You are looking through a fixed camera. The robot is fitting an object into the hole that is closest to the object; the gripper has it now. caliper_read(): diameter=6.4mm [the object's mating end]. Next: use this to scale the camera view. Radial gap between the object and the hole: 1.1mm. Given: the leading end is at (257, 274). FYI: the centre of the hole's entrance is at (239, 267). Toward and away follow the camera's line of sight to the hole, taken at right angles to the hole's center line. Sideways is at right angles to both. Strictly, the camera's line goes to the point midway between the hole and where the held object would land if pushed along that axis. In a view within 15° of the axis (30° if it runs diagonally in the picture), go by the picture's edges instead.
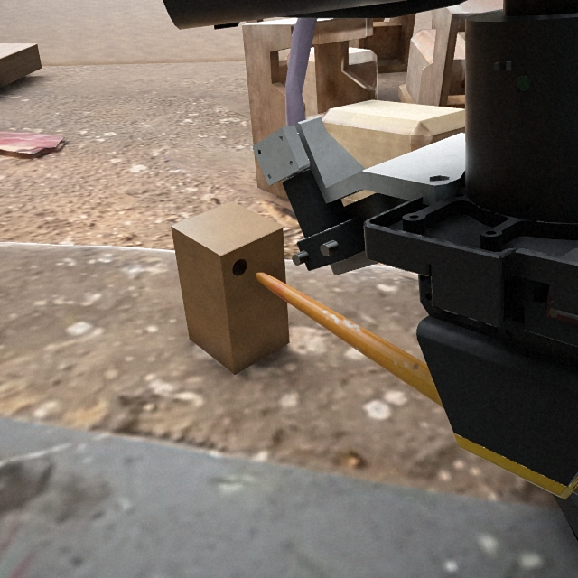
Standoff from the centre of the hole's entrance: 0.6 cm
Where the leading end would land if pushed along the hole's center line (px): (249, 270)
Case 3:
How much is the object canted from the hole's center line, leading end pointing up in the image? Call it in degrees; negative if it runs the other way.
1.1
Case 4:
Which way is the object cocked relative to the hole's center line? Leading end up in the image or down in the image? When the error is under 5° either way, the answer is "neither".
neither
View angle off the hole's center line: 45.5°
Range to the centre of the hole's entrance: 30.6 cm
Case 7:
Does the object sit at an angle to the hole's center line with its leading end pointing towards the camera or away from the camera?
Towards
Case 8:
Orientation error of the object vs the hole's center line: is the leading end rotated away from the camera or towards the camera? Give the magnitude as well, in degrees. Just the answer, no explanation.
2.7° towards
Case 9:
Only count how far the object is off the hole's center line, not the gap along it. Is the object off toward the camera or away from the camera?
away from the camera
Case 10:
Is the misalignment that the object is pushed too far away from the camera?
Yes
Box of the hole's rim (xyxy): [232, 258, 247, 276]
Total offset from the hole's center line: 0.7 cm
